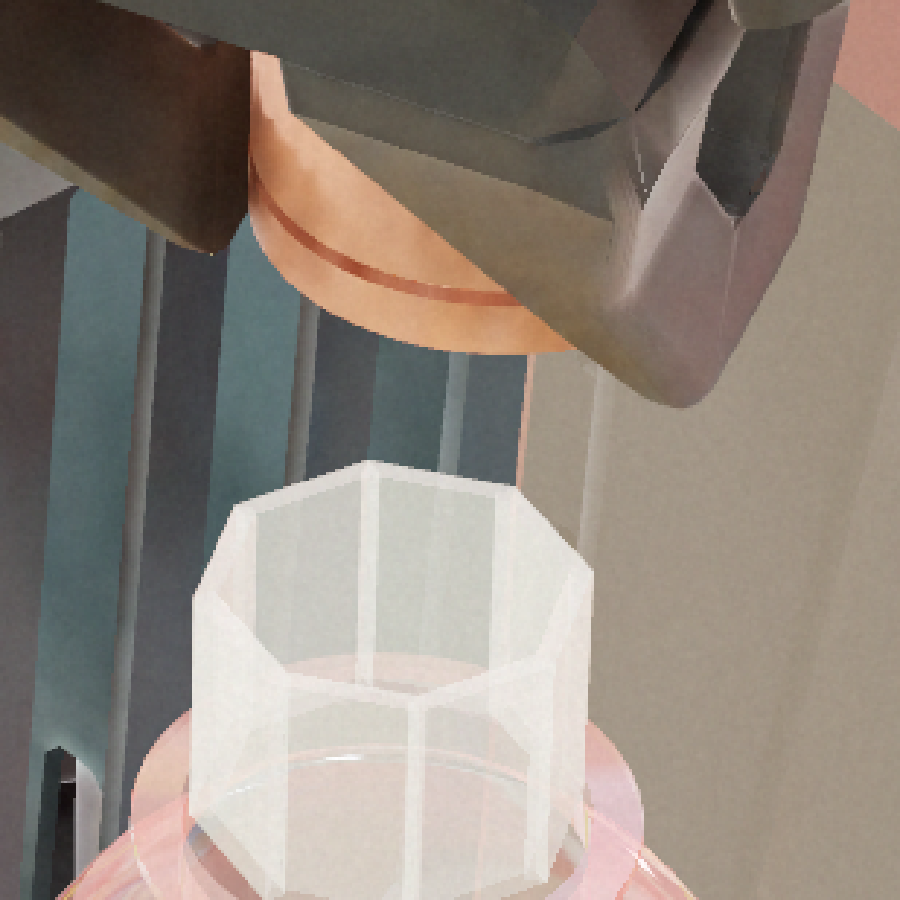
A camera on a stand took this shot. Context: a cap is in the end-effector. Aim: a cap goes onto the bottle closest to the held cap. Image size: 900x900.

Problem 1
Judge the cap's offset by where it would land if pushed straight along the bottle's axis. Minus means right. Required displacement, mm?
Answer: 5.6 mm
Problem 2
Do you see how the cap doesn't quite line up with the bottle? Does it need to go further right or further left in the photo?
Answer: It needs to go further left.
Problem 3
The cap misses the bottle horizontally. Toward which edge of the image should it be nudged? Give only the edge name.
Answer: left
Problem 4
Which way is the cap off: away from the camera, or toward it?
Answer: toward
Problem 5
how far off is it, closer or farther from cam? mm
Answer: closer, 5.1 mm
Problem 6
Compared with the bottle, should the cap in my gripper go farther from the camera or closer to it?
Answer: It should go farther from the camera.
